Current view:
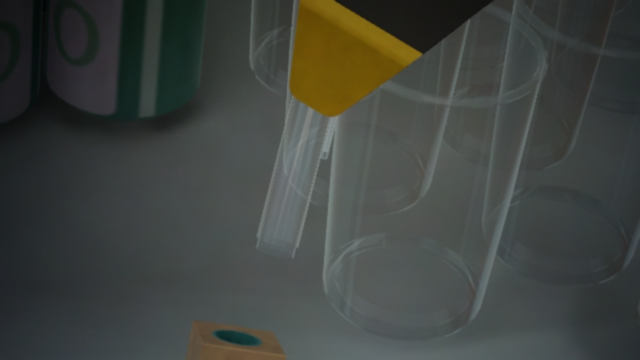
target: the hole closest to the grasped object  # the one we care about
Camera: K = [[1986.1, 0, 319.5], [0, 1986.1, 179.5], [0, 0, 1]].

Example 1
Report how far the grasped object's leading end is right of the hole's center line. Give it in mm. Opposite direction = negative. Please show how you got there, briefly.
Leading end at (274, 252), hole at (237, 337)
Gap along the axis ≈ 26.6 mm
Pushed straight in, it lands at (256, 343)
Its miss has a component of 20.0 px right
Scale that way ≈ 3.57 px/mm
Offset = 20.0 / 3.57 = 5.6 mm
Final answer: +5.6
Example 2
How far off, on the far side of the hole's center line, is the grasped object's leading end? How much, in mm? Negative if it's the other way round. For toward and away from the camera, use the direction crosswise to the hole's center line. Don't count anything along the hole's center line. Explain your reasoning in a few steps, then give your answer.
Leading end at (274, 252), hole at (237, 337)
Gap along the axis ≈ 26.6 mm
Pushed straight in, it lands at (256, 343)
Its miss has a component of 2.3 px towards the camera
Scale that way ≈ 0.94 px/mm
Offset = 2.3 / 0.94 = 2.4 mm
Final answer: -2.4
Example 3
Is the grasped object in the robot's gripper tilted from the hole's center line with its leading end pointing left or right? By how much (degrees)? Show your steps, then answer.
Leading end at (274, 252)
30 mm back along its center line: (301, 148)
If it were straight, that would be at (296, 148)
The difference has a component of 5.0 px right
At about 3.64 px/mm, that's 5.0 / 3.64 = 1.4 mm
Its tail end leans asin(1.4 / 30) = 3° that way, so its leading end points left
Final answer: left, 3°
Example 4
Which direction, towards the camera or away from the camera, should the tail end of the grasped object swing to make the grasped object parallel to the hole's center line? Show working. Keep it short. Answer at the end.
If it were straight, the grasped object would be seen about 77° from end-on
It's seen about 81° from end-on
Its tail end leans 81 - 77 = 4° away from the camera, so its leading end points towards the camera
Final answer: towards
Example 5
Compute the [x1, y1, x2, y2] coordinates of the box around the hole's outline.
[215, 330, 259, 345]
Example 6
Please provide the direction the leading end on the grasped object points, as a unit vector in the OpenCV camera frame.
[-0.24, 0.96, 0.12]
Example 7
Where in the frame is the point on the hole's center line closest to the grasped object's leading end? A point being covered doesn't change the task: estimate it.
(255, 246)
